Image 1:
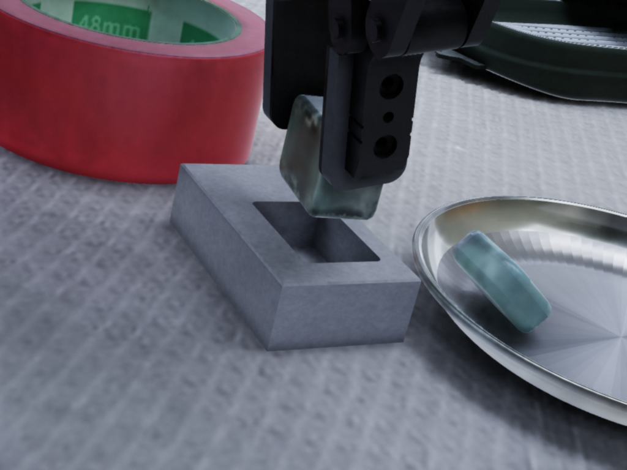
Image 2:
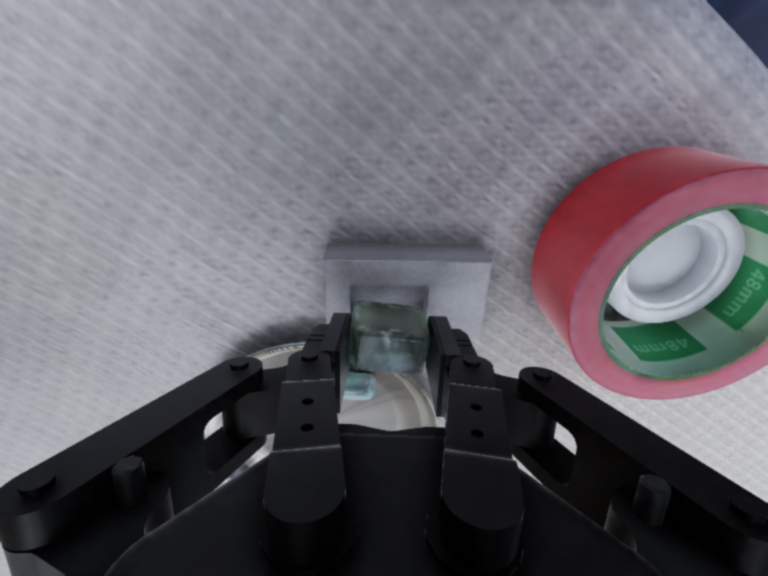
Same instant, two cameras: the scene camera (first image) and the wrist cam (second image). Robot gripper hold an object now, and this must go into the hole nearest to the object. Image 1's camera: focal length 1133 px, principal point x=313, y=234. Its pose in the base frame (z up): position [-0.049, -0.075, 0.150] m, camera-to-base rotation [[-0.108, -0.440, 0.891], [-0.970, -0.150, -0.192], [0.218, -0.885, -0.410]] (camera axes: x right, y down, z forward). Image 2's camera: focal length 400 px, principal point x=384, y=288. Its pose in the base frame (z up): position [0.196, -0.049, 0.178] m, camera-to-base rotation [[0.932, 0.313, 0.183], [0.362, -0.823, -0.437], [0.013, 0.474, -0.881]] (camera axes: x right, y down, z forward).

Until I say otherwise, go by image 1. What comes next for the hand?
Roll the object 7° anticlockwise, as seen from its rear end. Then guide it straight in.
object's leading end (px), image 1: x=323, y=197
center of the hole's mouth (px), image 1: x=314, y=230
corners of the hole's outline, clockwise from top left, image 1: x=250, y=201, x=323, y=201, x=383, y=261, x=305, y=263
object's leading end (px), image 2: x=387, y=319
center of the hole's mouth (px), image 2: x=387, y=307
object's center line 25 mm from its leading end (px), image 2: x=388, y=355
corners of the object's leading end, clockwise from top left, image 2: x=356, y=297, x=423, y=305, x=416, y=340, x=352, y=333
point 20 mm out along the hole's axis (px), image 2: x=388, y=332
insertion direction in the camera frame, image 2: [-0.01, -0.47, 0.88]
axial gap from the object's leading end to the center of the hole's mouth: 10 mm
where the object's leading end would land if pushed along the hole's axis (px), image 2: x=387, y=307
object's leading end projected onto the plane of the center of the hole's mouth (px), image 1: x=315, y=231
